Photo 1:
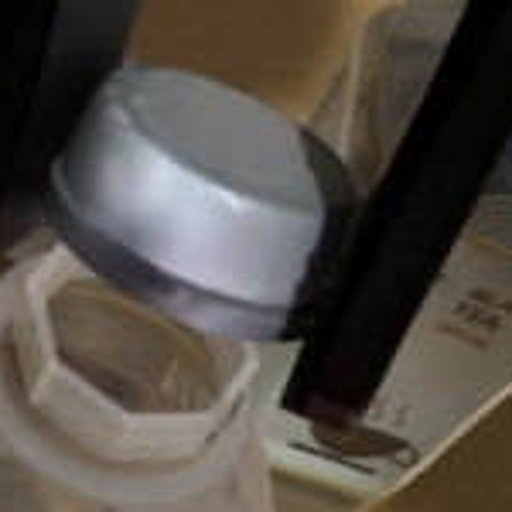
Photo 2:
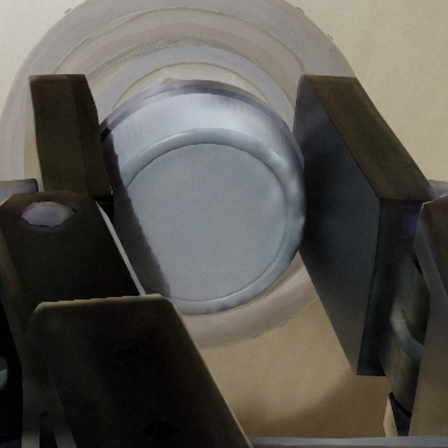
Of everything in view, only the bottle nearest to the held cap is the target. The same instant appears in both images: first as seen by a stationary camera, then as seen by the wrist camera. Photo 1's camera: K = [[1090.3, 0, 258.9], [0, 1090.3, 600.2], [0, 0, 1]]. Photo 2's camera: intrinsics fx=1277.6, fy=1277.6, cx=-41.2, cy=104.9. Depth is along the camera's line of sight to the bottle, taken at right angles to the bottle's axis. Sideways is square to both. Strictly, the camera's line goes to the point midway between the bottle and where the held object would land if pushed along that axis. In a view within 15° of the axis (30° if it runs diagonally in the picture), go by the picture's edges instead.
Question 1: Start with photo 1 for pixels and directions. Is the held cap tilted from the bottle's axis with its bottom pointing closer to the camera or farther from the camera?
closer

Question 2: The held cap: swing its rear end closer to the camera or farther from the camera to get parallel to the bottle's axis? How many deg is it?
closer, 23°

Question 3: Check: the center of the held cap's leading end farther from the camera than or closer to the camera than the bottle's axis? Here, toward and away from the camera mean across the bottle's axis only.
farther

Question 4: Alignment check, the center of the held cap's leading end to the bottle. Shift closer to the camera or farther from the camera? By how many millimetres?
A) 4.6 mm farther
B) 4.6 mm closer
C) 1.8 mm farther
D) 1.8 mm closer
B

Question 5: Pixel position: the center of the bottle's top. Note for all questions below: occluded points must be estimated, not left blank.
(147,321)

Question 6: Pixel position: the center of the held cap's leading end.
(194,248)

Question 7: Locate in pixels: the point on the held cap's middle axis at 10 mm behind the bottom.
(233,151)

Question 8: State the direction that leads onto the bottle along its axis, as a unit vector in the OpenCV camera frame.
[-0.39, 0.34, 0.86]

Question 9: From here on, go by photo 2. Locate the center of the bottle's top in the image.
(191,154)

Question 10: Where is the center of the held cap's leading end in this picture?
(188,188)

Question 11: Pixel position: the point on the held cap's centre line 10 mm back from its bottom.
(200,219)

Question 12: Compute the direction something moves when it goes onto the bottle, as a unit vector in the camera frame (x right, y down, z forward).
[0.17, 0.06, 0.98]

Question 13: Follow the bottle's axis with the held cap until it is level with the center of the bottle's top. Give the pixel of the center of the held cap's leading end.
(188,187)

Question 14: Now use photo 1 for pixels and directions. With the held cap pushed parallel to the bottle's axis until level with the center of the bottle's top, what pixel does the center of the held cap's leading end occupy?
(169,293)

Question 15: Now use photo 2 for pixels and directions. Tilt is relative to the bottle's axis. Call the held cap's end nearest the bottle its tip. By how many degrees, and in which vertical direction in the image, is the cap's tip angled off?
22° up
